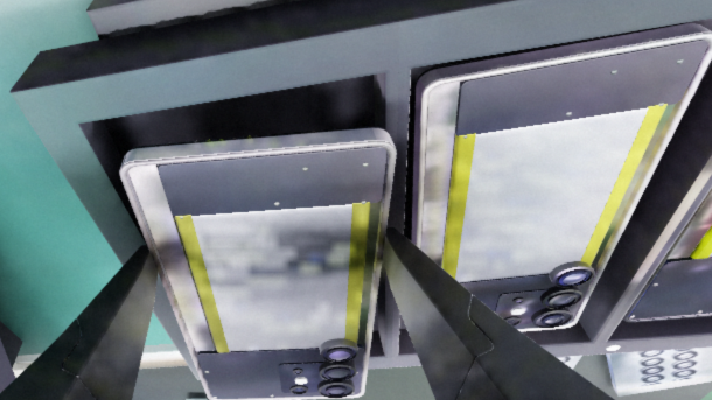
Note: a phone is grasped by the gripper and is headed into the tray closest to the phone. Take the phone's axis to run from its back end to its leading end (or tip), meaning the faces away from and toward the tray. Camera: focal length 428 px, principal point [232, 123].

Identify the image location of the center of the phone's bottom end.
[273, 297]
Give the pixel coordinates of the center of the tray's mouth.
[271, 271]
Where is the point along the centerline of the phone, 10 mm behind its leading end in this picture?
[274, 321]
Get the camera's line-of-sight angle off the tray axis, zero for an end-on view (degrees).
58°
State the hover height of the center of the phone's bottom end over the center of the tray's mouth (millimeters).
10 mm
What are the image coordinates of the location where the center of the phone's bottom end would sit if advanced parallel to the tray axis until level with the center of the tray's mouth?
[271, 276]
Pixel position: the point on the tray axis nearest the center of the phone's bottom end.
[273, 292]
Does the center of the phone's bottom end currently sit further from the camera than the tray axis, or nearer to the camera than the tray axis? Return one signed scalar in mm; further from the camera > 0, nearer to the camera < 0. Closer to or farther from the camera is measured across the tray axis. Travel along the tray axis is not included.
4
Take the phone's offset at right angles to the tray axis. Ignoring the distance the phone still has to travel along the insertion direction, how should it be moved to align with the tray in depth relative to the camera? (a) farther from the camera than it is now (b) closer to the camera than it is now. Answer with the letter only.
b
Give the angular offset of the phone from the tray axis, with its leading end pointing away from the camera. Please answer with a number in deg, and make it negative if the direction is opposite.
1
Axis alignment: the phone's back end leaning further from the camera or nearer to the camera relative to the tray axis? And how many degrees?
nearer, 1°
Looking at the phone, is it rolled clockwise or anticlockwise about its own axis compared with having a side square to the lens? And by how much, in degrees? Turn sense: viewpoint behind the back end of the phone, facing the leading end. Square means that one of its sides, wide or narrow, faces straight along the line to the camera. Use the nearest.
anticlockwise, 2°
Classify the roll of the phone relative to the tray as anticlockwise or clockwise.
clockwise
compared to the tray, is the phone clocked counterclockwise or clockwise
clockwise
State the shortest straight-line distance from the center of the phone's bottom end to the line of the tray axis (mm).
4 mm
